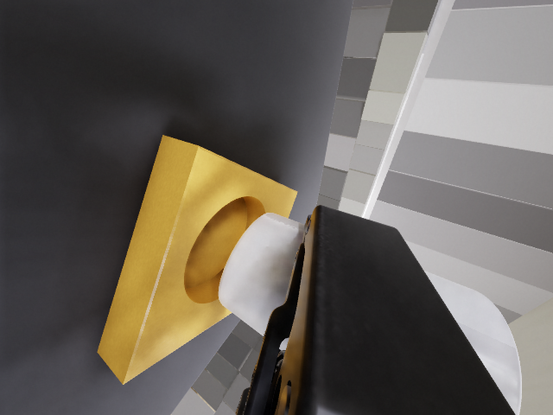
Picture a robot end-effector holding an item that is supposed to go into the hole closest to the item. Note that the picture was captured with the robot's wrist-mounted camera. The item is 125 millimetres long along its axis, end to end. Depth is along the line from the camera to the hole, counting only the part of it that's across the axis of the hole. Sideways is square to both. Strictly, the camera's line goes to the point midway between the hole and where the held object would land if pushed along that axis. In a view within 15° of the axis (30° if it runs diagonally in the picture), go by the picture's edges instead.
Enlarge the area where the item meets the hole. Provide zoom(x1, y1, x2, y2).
zoom(130, 130, 330, 330)
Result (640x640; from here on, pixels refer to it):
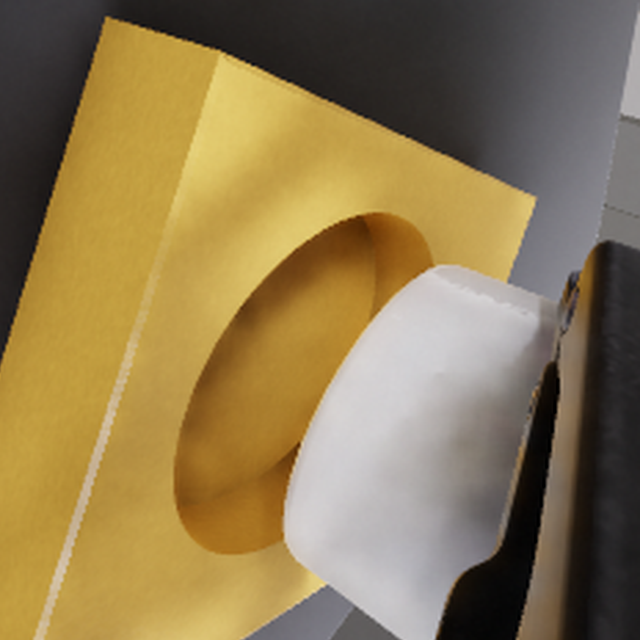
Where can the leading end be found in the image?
(384, 402)
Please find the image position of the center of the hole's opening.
(333, 380)
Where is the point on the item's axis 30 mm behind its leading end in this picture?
(504, 467)
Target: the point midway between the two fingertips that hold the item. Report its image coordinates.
(560, 435)
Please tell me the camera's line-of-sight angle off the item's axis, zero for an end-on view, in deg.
72°
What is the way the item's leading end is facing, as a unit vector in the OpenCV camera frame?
[-0.88, -0.38, 0.29]
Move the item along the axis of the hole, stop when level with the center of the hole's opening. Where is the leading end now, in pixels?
(363, 391)
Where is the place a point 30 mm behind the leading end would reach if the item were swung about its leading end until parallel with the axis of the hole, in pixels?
(501, 465)
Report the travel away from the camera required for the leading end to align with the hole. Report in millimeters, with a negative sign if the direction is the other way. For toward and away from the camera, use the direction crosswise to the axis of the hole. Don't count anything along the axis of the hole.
-14.3
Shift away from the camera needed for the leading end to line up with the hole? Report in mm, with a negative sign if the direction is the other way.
-14.3
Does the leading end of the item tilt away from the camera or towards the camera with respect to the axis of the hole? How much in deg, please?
Towards, 7°
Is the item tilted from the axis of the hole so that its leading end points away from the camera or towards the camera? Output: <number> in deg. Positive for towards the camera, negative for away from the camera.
+7
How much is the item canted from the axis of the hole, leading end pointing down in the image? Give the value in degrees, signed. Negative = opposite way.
0
